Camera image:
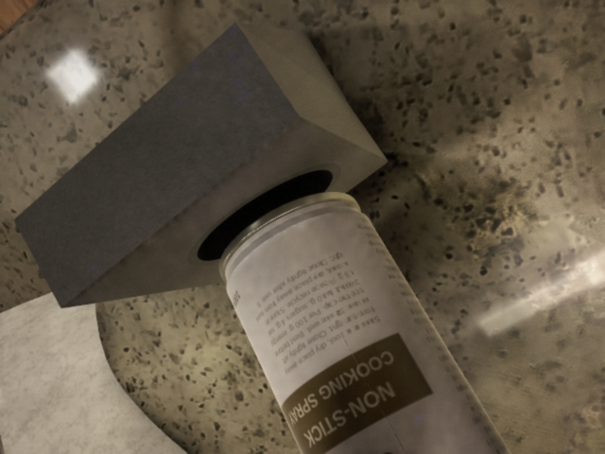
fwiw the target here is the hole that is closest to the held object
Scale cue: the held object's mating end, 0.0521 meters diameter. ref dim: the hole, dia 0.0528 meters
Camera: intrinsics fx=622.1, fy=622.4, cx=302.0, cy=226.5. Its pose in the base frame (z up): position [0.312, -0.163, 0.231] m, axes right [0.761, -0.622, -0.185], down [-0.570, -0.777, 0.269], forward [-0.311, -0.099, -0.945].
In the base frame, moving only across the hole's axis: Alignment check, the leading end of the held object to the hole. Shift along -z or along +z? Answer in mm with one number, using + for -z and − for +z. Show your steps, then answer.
Move right ≈ -2.5 mm, along [0.94, -0.11, -0.33]
Move farther from the camera ≈ -0.3 mm, along [-0.35, -0.30, -0.89]
z: -2.5 × -0.33 + -0.3 × -0.89 = 1.1 mm
Final answer: -1.1

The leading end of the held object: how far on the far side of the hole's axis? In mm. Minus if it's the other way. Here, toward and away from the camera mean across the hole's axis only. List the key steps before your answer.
Leading end at (289, 239), hole at (266, 217)
Gap along the axis ≈ 10.5 mm
Pushed straight in, it lands at (273, 213)
Its miss has a component of 0.2 px farther from the camera
Scale that way ≈ 0.74 px/mm
Offset = 0.2 / 0.74 = 0.3 mm
Final answer: 0.3

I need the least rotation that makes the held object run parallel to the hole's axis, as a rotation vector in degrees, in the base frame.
[13, 0, 0]

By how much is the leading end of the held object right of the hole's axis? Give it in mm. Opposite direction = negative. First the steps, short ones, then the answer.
Leading end at (289, 239), hole at (266, 217)
Gap along the axis ≈ 10.5 mm
Pushed straight in, it lands at (273, 213)
Its miss has a component of 7.4 px right
Scale that way ≈ 2.97 px/mm
Offset = 7.4 / 2.97 = 2.5 mm
Final answer: 2.5

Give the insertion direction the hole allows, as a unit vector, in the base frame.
[0.00, 0.95, -0.32]

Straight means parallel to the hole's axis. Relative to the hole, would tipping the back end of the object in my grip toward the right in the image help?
Yes

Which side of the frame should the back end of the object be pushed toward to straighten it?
Right

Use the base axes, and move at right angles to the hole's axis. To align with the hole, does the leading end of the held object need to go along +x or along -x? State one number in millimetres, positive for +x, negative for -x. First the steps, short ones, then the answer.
Move right ≈ -2.5 mm, along [0.94, -0.11, -0.33]
Move farther from the camera ≈ -0.3 mm, along [-0.35, -0.30, -0.89]
x: -2.5 × 0.94 + -0.3 × -0.35 = -2.2 mm
Final answer: -2.2

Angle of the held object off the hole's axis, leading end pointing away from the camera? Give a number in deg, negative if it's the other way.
12

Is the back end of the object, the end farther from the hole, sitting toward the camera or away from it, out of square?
Toward the camera
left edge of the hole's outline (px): (199, 259)
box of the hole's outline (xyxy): [197, 170, 332, 260]
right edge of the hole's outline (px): (332, 175)
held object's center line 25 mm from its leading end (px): (323, 303)
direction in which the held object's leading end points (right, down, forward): [-0.44, -0.80, 0.41]
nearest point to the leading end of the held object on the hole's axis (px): (283, 243)
